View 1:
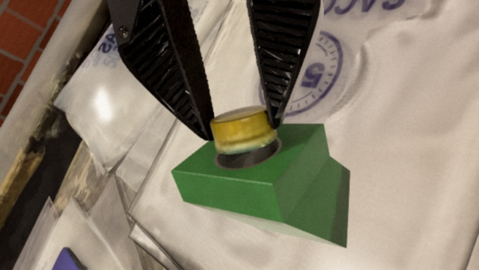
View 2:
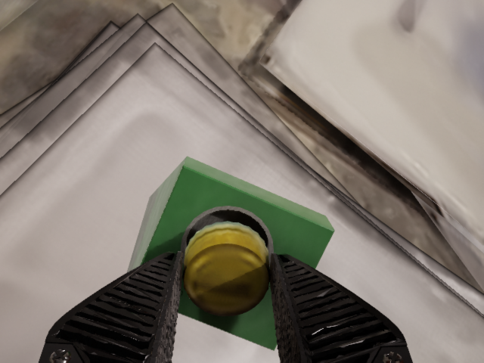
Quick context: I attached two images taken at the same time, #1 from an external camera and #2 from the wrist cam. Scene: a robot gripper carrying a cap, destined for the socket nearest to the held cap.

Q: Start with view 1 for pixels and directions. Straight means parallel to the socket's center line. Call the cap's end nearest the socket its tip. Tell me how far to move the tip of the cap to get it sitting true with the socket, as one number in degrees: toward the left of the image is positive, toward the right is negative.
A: -2.7°

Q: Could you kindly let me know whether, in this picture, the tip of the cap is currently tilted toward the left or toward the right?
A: The tip is tilted toward the left.

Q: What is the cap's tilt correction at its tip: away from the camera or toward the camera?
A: The tip needs 8.5° away from the camera.

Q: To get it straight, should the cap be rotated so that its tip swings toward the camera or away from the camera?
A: Away from the camera

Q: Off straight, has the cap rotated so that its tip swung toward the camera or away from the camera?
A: Toward the camera

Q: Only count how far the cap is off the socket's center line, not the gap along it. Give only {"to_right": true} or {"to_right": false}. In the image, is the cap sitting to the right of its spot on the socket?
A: {"to_right": true}

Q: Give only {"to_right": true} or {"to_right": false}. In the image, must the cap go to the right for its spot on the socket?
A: {"to_right": false}

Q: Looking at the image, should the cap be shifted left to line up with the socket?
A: Yes

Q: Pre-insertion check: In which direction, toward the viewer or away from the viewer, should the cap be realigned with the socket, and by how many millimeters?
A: Toward the viewer, 2 mm
